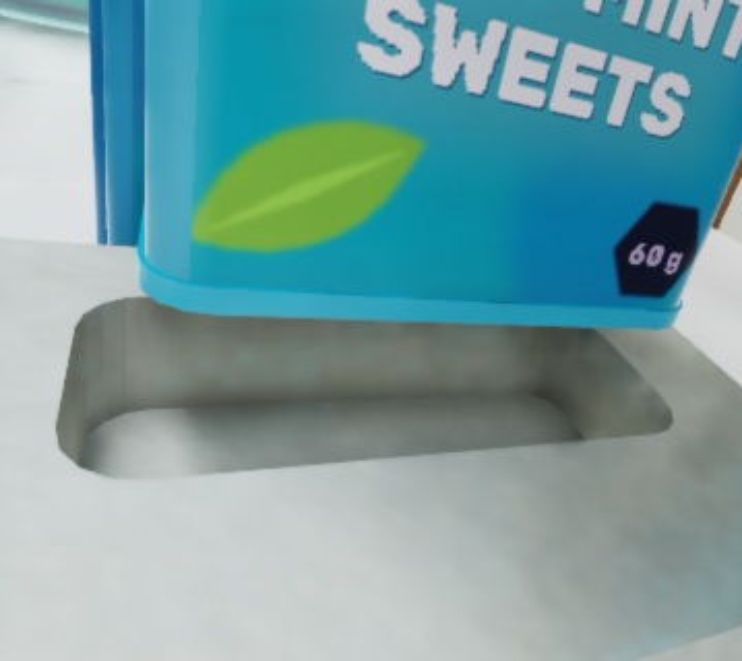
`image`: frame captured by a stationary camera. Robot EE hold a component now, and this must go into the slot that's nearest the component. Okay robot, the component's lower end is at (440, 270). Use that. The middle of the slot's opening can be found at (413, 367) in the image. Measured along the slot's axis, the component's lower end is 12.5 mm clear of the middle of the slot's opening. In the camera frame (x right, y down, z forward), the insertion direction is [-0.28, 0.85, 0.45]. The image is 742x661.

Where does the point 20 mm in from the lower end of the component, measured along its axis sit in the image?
(467, 151)

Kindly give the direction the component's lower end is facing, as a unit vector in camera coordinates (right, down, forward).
[-0.27, 0.86, 0.43]

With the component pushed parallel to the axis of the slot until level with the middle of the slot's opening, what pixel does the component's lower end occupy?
(424, 334)

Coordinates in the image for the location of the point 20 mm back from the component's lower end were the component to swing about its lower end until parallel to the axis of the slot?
(469, 153)

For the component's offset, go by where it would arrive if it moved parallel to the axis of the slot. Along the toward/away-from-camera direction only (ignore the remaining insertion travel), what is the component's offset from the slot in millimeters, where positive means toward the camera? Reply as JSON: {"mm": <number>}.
{"mm": -11}

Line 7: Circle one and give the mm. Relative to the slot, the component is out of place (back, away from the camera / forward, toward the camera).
Back, away from the camera, 11 mm

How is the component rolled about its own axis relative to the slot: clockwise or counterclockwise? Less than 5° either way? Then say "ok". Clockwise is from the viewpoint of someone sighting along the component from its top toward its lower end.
ok

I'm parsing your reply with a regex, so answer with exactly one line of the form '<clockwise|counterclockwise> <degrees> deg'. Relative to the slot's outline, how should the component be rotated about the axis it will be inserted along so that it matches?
counterclockwise 1.6 deg

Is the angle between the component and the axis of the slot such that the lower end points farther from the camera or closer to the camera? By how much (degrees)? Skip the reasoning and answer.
1.1° closer

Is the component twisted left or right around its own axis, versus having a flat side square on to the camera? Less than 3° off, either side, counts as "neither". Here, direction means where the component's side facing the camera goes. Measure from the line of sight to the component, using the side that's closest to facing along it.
Right
